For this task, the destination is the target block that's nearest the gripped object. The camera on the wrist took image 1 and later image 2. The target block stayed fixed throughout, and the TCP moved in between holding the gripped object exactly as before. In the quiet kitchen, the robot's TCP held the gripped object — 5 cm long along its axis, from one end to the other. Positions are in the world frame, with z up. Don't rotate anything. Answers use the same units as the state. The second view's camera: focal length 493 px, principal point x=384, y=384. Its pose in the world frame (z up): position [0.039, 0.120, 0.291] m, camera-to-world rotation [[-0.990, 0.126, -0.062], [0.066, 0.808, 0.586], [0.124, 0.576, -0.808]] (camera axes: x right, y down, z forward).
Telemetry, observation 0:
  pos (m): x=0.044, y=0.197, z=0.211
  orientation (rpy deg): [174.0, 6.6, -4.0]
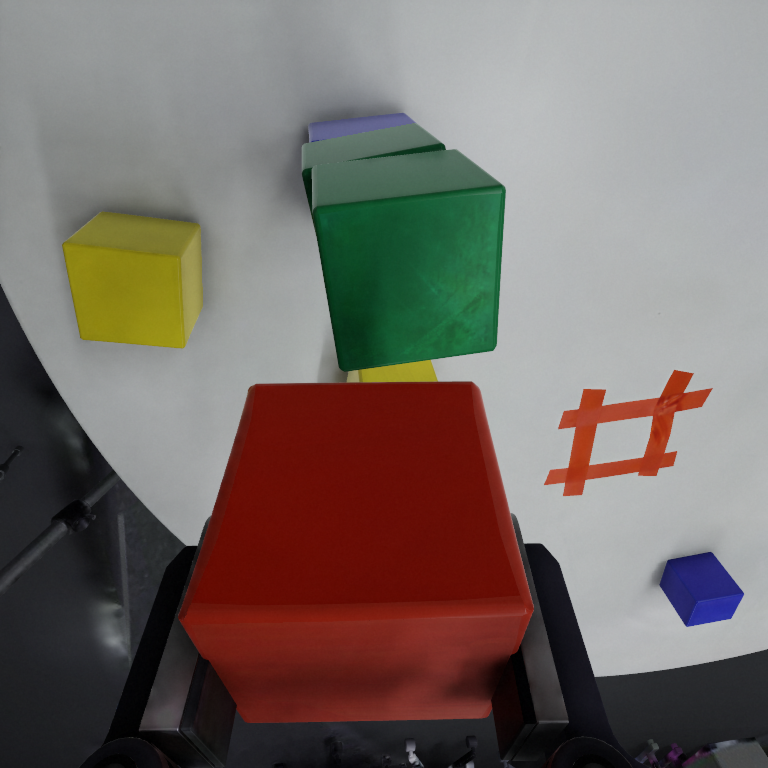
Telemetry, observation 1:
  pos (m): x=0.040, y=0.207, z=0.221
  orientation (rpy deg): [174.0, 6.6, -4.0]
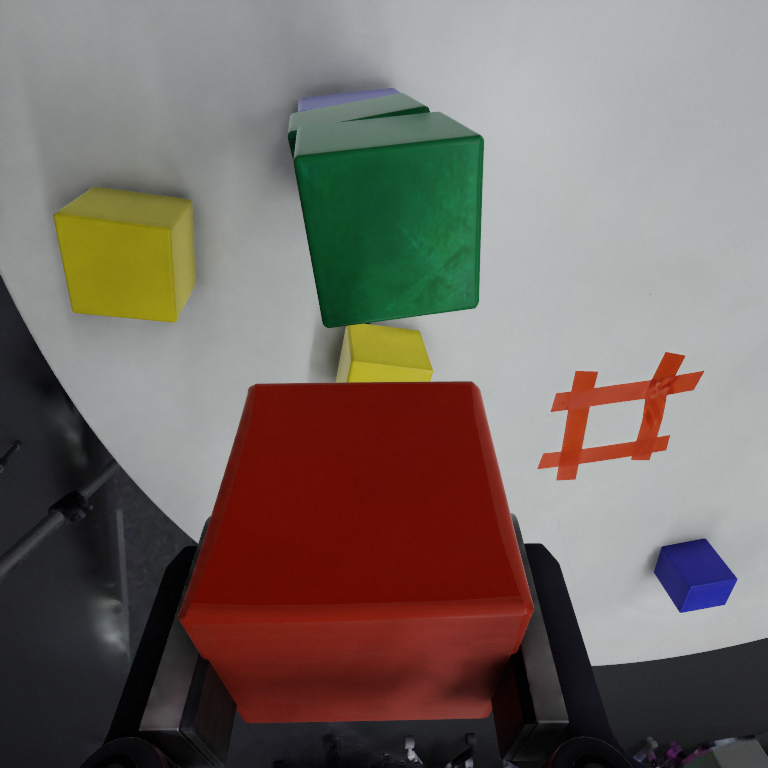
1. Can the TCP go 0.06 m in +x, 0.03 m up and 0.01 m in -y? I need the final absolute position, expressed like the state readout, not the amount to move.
x=0.100, y=0.197, z=0.251
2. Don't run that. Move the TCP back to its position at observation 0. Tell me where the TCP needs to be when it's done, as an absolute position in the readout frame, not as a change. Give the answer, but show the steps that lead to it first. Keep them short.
Now at x=0.040, y=0.207, z=0.221
Move by x=0.004, y=-0.010, z=-0.010
x: 0.040 + 0.004 = 0.044
y: 0.207 - 0.010 = 0.197
z: 0.221 - 0.010 = 0.211
So: x=0.044, y=0.197, z=0.211
